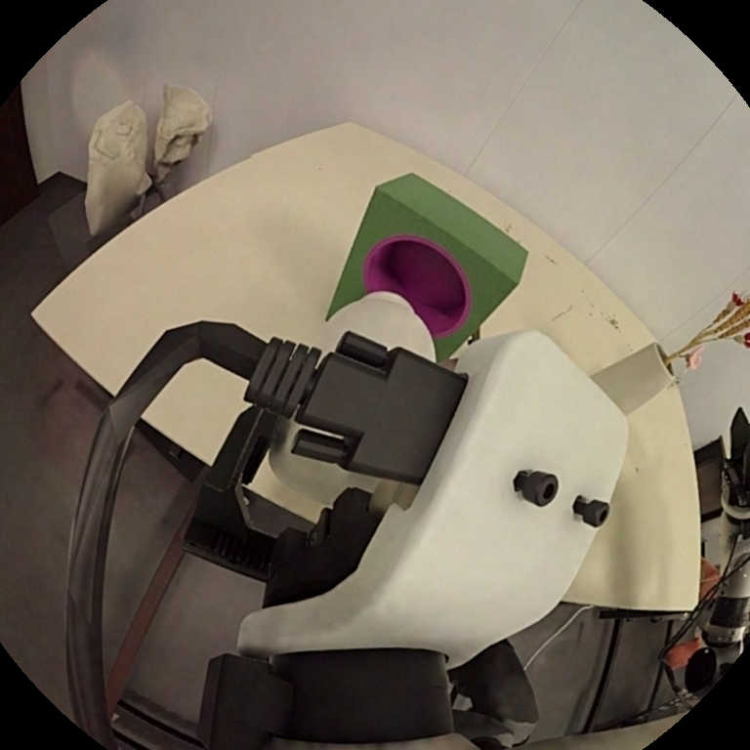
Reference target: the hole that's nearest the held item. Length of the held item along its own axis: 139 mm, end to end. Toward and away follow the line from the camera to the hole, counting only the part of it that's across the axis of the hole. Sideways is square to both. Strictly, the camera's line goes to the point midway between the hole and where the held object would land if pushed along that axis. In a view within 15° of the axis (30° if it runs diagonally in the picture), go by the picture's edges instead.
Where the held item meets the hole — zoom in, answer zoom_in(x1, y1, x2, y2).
zoom_in(160, 210, 600, 650)
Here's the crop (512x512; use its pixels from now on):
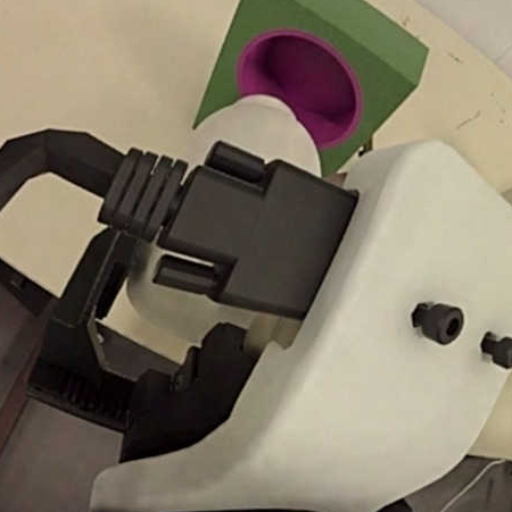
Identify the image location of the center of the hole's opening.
[295, 93]
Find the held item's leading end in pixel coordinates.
[261, 124]
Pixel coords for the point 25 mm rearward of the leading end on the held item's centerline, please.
[256, 147]
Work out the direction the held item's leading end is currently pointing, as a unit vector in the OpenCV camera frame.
[0.16, -0.70, 0.69]
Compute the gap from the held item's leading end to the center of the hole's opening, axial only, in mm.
9.1
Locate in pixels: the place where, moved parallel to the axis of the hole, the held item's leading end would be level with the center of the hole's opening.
[267, 117]
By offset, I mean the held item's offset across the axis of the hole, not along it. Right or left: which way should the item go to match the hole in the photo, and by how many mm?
Right, 3.3 mm
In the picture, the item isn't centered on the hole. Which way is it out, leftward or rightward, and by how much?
Leftward, 3.3 mm
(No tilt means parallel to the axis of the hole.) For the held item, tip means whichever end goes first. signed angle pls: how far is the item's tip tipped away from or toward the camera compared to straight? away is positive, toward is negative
+13°
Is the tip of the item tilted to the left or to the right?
The tip is tilted to the left.
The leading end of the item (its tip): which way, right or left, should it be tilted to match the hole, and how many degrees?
Right, 16°
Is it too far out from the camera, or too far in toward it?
Too far out from the camera, 31.0 mm.
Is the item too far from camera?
Yes
